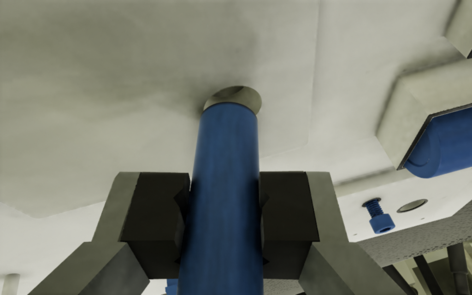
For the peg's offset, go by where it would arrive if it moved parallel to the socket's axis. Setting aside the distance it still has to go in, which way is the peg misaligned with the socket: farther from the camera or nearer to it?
Nearer
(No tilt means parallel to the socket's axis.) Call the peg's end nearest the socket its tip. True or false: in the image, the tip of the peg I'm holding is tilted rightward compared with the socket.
True
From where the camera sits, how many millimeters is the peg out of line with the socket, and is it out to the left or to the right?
2.2 mm, to the left
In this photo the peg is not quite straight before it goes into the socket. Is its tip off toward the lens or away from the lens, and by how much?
Away from the lens, 6°
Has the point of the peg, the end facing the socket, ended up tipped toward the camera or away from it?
Away from it
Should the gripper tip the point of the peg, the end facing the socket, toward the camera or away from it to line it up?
Toward the camera
